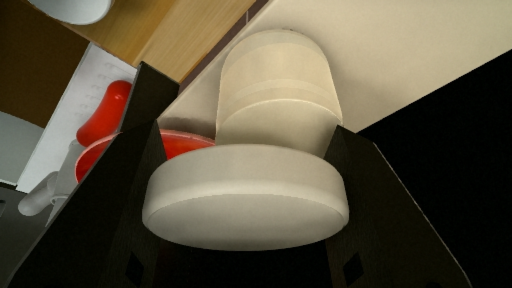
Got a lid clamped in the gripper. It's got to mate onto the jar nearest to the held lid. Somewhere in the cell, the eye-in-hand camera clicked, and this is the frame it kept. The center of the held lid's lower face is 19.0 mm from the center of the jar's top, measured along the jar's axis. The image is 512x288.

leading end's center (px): (246, 193)
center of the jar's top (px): (280, 148)
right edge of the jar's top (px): (345, 146)
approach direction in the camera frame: [-0.01, -0.78, 0.62]
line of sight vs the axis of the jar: 53°
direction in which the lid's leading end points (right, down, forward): [-0.02, -0.84, 0.54]
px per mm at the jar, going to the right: 3.3
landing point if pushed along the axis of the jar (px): (247, 133)
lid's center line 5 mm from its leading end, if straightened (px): (246, 213)
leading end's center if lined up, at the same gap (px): (284, 206)
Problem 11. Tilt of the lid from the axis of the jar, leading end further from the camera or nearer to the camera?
nearer
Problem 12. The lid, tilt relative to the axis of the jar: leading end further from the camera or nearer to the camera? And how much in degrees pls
6° nearer
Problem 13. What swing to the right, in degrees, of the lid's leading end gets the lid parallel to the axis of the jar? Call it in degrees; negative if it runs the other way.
0
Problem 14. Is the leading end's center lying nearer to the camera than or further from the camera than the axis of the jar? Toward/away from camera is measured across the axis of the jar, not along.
nearer
